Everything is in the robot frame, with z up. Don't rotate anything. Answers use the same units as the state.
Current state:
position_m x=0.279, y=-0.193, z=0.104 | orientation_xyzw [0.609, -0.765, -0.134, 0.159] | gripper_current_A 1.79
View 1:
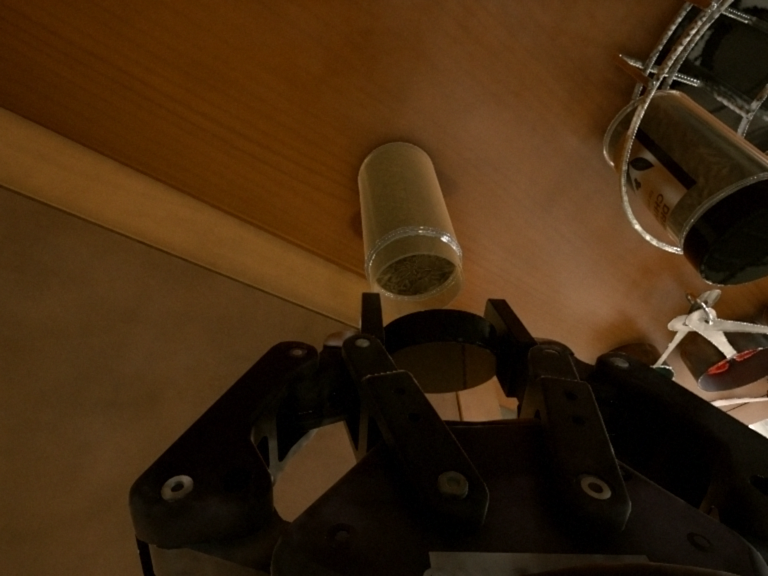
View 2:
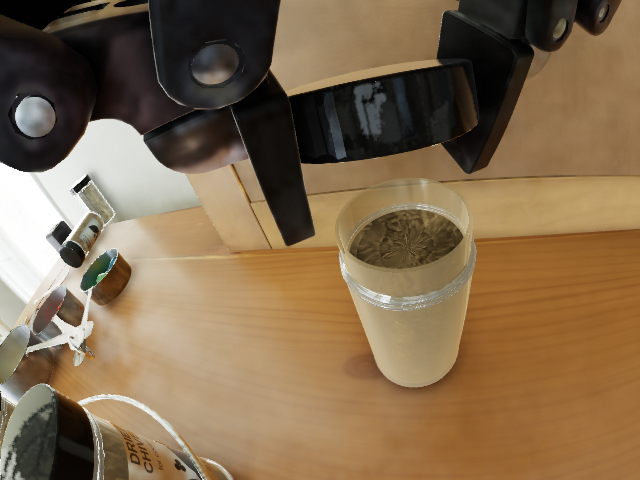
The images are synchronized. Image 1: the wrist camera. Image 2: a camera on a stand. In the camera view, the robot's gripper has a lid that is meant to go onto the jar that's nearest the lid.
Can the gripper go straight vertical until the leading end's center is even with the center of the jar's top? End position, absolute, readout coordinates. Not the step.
x=0.279, y=-0.193, z=0.075

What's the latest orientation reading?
[0.609, -0.765, -0.134, 0.159]
